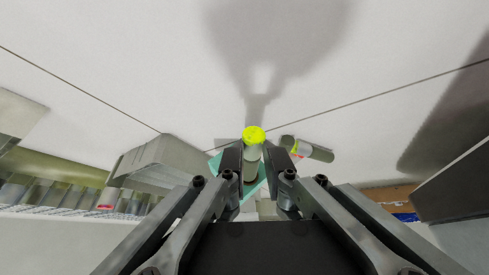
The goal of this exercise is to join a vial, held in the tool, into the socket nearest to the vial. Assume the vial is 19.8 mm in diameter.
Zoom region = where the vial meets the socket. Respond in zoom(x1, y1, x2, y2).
zoom(200, 110, 300, 210)
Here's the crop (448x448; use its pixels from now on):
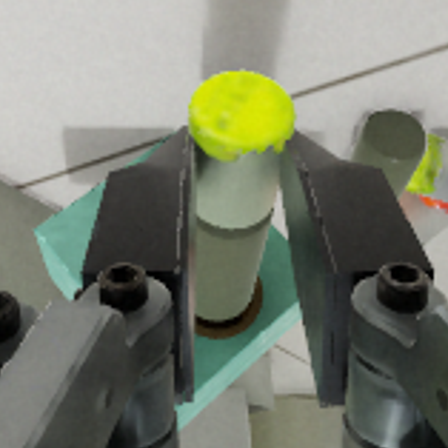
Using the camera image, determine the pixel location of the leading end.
[215, 288]
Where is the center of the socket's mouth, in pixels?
[216, 291]
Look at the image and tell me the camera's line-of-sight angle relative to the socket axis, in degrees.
20 degrees
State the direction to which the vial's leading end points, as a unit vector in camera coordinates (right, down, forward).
[-0.04, 0.61, 0.79]
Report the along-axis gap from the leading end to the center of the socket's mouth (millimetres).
1.8 mm
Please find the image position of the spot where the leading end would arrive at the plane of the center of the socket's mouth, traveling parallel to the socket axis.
[215, 290]
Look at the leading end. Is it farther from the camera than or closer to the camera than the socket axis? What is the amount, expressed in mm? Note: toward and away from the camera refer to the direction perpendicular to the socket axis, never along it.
Farther, 0.3 mm
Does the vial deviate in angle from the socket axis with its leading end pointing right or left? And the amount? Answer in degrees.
Right, 1 degree
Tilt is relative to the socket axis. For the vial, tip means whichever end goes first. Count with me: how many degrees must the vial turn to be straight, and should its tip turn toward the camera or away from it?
4 degrees, away from the camera.
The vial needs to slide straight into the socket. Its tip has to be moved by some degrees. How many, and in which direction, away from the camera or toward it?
4 degrees, away from the camera.
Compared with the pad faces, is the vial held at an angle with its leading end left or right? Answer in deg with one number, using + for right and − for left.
-4
